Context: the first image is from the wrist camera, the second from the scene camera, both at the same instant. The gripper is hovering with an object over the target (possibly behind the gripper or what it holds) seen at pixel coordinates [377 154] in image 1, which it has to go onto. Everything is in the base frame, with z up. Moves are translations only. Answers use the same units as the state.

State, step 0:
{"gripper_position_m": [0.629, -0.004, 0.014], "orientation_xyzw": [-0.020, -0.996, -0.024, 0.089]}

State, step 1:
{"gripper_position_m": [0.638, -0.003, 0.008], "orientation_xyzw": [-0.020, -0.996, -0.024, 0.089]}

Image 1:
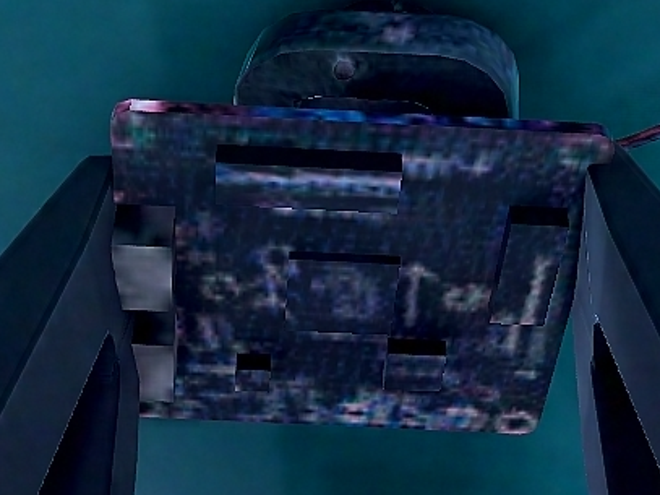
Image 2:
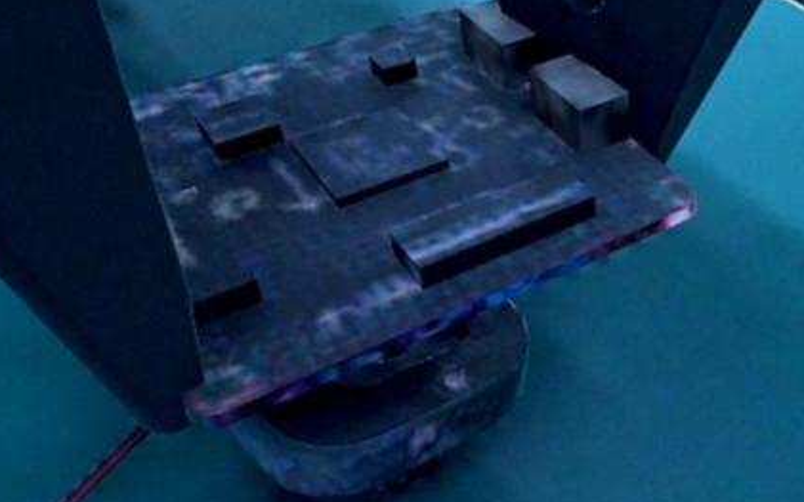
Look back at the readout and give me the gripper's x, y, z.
[0.638, -0.003, 0.008]
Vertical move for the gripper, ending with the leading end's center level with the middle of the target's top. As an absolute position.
[0.638, -0.003, -0.007]
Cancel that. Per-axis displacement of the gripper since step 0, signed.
[0.009, 0.001, -0.006]
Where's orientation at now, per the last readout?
[-0.020, -0.996, -0.024, 0.089]
